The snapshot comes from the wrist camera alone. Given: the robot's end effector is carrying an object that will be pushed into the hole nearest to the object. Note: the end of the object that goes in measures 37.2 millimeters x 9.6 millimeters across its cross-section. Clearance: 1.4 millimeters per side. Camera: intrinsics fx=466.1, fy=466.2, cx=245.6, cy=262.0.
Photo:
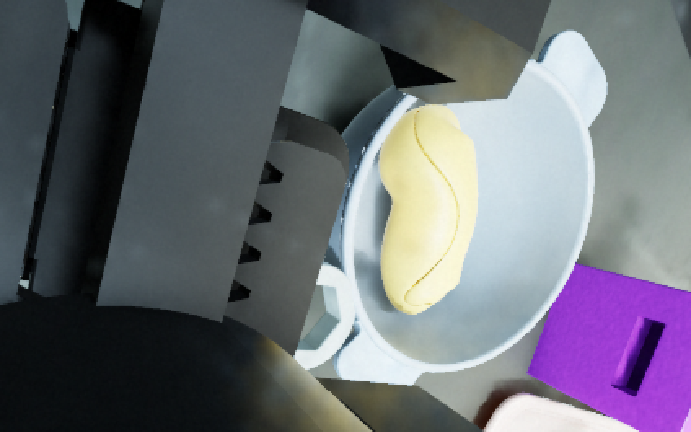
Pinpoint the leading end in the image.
(345, 319)
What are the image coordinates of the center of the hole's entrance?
(637, 355)
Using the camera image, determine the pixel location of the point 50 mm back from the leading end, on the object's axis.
(224, 305)
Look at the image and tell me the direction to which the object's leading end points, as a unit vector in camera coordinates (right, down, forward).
[0.86, 0.15, 0.49]
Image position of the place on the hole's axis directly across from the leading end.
(348, 318)
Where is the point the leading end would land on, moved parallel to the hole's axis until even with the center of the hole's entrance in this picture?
(633, 356)
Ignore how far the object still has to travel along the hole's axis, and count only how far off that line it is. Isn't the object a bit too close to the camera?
No
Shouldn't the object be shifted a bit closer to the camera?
Yes
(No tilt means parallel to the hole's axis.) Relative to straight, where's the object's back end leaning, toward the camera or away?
It's leaning toward the camera.
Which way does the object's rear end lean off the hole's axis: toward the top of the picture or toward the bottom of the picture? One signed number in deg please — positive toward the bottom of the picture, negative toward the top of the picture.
+0.7
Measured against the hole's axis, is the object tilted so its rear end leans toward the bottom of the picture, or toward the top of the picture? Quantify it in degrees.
down, 0.7°
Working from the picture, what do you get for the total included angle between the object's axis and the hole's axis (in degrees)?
6.6°
